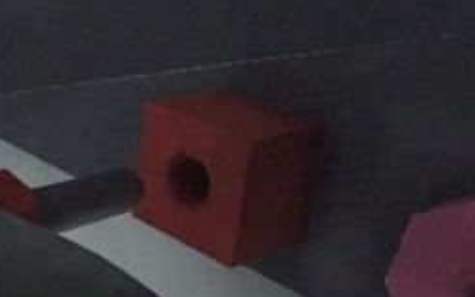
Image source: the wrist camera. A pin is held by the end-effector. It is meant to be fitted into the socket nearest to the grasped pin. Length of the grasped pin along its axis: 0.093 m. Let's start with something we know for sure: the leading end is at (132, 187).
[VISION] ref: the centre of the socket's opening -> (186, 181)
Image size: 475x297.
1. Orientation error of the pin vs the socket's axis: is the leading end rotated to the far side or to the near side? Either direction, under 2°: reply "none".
Far side

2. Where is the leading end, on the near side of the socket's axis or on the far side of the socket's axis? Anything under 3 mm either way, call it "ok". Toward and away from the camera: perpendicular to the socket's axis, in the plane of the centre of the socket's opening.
ok
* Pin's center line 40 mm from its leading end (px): (30, 215)
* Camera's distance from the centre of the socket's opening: 22.6 cm
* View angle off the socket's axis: 42°
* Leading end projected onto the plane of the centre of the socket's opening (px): (178, 176)
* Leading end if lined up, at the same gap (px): (140, 192)
